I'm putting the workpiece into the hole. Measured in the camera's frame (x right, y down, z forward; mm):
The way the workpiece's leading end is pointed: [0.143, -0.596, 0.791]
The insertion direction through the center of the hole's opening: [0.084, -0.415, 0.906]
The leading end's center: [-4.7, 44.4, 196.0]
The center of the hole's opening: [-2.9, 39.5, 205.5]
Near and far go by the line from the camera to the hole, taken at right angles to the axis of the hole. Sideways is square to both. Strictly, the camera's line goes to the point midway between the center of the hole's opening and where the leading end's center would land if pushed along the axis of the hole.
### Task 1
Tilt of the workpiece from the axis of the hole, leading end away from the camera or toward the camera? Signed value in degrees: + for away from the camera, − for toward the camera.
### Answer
-13
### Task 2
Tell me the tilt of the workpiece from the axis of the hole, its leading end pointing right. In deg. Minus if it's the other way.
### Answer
2
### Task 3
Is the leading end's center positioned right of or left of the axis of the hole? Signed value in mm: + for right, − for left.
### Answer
-0.8
